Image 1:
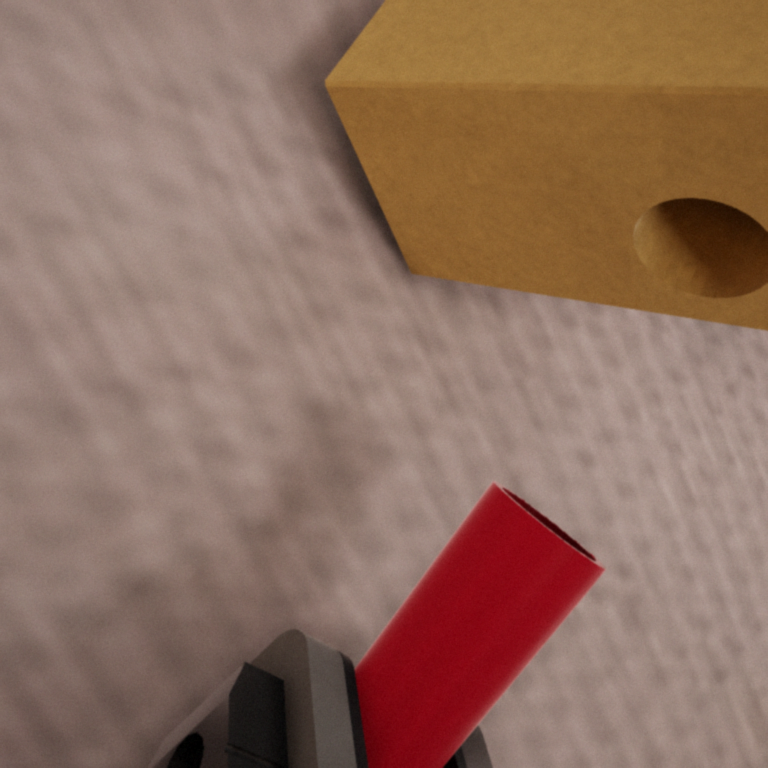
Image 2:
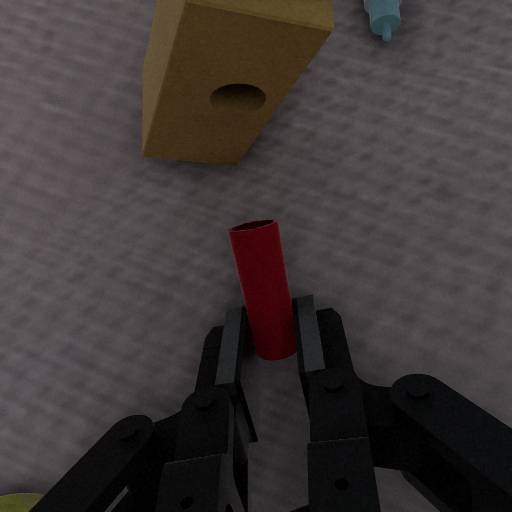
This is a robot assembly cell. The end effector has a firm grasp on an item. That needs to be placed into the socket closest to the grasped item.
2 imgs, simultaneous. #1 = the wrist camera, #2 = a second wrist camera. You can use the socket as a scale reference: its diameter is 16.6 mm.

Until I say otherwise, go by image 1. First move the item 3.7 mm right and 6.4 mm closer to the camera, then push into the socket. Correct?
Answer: No. Swing the item's tail end 14.2° right and 24.0° closer to the camera, pivoting on its leading end. Then make that move, and push it straight in.
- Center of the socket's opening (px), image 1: (702, 250)
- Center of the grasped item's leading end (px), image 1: (548, 523)
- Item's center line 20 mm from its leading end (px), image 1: (436, 667)
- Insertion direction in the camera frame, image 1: [0.46, -0.79, 0.41]
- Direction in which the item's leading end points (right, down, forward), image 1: [0.60, -0.80, -0.05]
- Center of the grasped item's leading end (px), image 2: (252, 225)
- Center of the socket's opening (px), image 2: (238, 99)
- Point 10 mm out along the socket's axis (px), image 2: (239, 130)
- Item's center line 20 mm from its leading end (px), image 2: (265, 289)
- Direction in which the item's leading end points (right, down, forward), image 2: [-0.20, -0.96, -0.21]
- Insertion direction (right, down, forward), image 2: [-0.04, -0.97, 0.24]
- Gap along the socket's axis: 37.0 mm
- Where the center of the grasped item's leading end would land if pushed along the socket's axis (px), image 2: (247, 111)
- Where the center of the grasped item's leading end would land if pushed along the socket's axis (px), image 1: (659, 272)

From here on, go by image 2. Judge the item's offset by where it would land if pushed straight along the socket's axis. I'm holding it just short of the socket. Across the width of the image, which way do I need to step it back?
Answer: To the left.

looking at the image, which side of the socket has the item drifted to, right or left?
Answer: right

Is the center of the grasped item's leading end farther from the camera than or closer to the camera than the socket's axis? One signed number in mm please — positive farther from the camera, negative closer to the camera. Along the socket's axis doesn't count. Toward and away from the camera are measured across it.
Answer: 6.8

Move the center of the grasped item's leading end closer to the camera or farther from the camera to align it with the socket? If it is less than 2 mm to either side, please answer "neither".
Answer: Closer
